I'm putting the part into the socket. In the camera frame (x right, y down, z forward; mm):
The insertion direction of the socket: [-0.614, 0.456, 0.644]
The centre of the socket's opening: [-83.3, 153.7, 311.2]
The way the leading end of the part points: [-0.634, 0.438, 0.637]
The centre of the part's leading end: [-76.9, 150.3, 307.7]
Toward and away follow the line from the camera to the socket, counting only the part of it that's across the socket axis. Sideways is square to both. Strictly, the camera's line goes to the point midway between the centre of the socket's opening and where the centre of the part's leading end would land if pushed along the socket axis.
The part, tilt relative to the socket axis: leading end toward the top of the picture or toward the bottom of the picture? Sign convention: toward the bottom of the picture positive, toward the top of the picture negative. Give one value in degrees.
-1

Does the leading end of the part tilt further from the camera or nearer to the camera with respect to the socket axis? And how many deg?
nearer, 1 degree

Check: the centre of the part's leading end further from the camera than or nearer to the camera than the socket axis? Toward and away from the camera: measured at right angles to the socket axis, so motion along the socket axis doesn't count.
further
